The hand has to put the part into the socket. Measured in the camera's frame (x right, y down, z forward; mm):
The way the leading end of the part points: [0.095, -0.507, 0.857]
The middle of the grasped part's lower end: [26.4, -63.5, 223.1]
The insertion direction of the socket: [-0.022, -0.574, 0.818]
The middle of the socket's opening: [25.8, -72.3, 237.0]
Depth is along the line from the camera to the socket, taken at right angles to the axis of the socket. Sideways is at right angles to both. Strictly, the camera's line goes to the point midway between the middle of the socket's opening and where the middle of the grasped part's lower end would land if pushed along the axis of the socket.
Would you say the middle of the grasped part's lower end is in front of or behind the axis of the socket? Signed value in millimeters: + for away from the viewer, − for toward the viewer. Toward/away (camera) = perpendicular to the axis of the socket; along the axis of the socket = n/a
-0.7
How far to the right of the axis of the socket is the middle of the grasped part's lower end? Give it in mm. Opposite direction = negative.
0.5
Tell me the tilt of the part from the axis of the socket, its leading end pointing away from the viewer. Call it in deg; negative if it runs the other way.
7
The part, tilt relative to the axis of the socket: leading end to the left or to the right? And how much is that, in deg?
5° right
